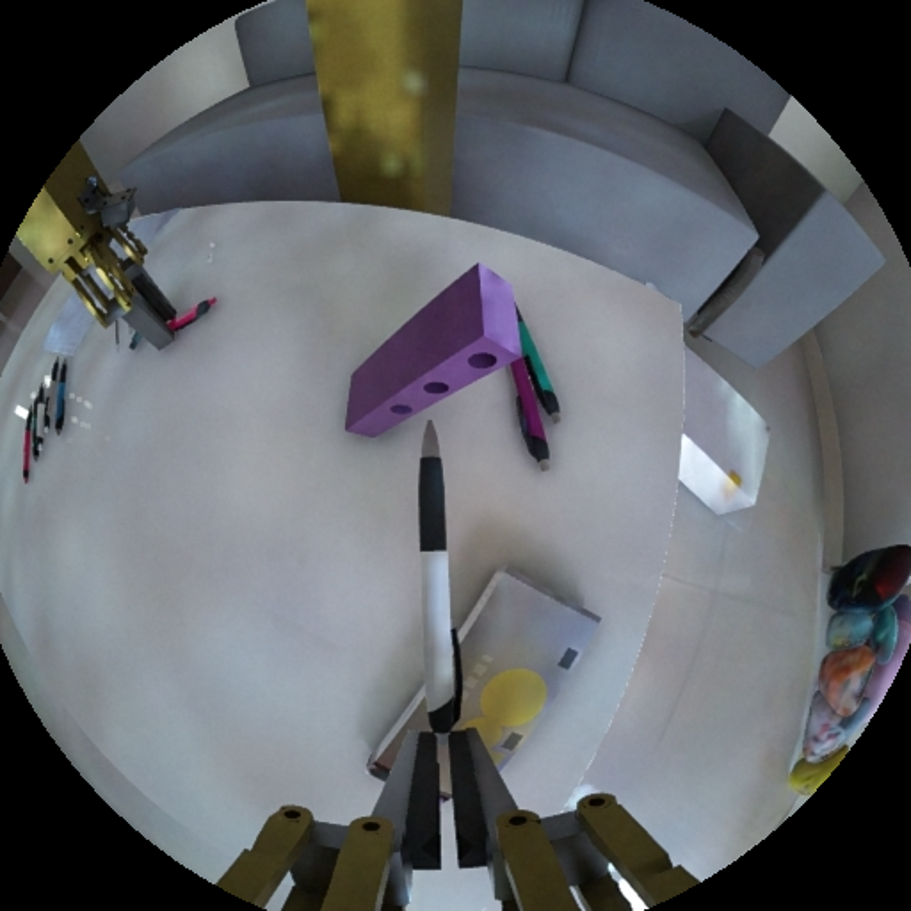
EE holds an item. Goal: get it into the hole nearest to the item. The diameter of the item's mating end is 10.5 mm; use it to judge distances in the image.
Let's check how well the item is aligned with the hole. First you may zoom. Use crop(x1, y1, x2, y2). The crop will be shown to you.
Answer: crop(320, 330, 500, 510)
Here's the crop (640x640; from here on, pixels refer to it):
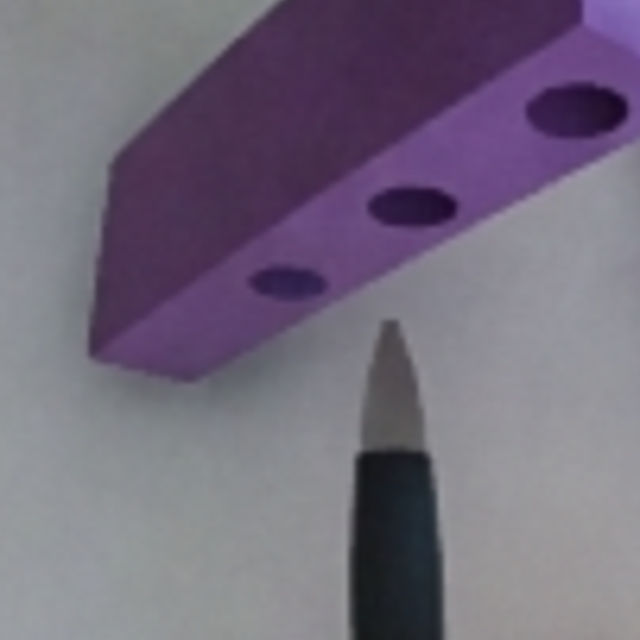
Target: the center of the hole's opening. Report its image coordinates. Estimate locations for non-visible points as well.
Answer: (413, 207)
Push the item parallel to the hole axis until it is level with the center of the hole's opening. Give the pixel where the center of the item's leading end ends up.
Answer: (393, 188)
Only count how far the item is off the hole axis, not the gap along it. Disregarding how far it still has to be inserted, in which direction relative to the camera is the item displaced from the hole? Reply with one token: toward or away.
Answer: toward
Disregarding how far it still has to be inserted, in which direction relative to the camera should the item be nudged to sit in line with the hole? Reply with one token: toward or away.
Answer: away
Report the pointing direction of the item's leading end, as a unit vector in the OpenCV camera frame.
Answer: [-0.04, -0.95, 0.30]
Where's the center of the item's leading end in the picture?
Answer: (390, 322)
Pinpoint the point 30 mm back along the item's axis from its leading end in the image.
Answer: (395, 564)
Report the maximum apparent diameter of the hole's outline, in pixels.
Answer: 92 px
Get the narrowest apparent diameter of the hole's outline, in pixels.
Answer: 43 px
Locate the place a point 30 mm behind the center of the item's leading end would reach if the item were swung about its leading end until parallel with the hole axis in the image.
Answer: (387, 565)
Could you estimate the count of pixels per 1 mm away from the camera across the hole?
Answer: 3.6
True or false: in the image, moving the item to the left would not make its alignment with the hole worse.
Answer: False
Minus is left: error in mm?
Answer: -2.5 mm
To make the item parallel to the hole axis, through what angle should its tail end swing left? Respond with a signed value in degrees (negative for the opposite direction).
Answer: 2
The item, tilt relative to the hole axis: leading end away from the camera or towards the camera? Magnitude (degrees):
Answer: 0°
